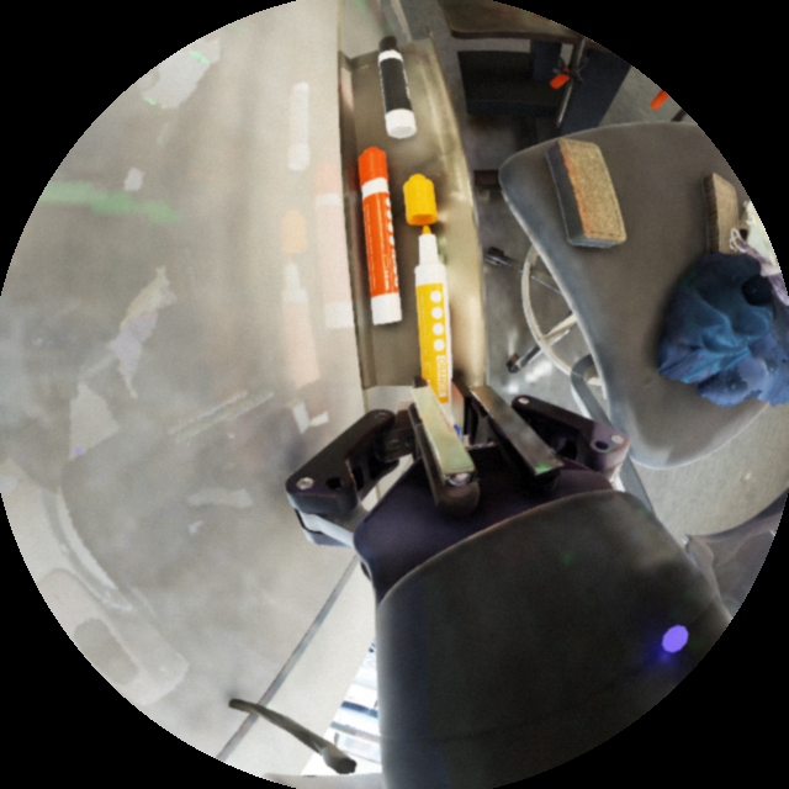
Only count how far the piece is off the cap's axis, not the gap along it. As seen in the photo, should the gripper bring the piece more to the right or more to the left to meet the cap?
It should bring it more to the left.

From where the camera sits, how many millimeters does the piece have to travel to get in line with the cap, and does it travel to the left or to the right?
1.7 mm, to the left

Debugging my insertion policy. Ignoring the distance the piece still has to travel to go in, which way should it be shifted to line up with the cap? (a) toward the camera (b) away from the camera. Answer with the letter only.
b

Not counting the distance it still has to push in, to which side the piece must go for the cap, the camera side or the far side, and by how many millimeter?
To the far side, 3.2 mm.

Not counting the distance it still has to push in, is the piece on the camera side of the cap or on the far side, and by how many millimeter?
On the camera side, 3.2 mm.
